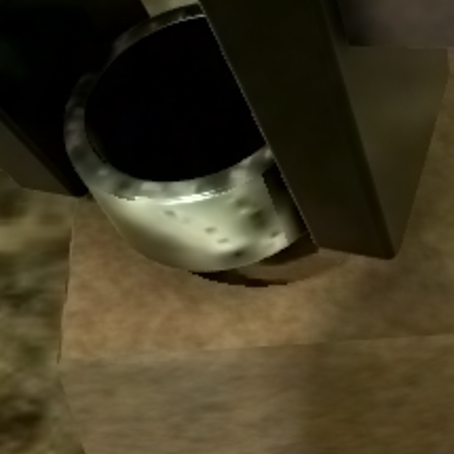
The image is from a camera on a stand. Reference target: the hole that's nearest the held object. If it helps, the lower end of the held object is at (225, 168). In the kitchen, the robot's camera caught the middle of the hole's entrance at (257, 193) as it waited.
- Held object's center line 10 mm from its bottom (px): (194, 97)
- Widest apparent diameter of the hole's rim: 241 px
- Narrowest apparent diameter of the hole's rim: 169 px
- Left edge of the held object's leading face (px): (109, 188)
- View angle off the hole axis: 45°
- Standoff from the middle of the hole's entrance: 5 mm
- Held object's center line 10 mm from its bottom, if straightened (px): (222, 85)
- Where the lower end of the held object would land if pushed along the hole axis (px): (226, 201)

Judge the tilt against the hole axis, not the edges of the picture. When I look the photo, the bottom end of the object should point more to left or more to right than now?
left

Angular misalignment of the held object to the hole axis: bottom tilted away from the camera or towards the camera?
Away

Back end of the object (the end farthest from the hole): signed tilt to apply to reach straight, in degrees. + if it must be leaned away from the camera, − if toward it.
7°

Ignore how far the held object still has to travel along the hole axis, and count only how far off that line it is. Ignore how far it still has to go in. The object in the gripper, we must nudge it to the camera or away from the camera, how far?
Away from the camera, 1 mm.
